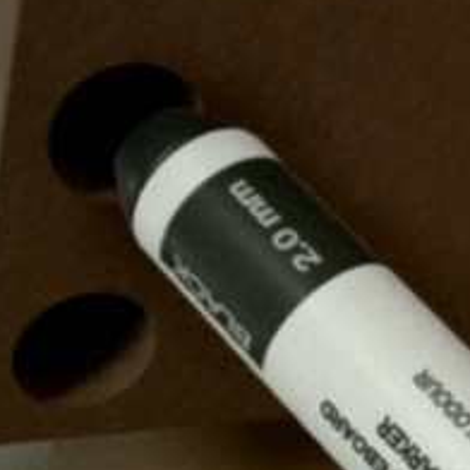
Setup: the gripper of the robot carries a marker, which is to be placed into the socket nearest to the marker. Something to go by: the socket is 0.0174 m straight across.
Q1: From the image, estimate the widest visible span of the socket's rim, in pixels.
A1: 163

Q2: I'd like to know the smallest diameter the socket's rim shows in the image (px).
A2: 136

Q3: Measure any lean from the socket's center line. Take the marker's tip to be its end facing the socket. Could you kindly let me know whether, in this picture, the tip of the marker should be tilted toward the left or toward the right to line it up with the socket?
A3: The tip should be tilted toward the right.

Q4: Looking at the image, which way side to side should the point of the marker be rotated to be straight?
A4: Right

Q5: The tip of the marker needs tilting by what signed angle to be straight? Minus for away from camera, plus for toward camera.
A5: -16°

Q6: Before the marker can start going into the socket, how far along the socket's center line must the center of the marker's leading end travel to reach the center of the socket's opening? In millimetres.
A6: 3.9 mm

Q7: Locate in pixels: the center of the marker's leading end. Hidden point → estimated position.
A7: (156, 146)

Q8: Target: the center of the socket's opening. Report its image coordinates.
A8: (128, 136)

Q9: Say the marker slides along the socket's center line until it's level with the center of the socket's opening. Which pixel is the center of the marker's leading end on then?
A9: (143, 127)

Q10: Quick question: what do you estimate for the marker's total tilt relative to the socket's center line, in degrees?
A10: 18
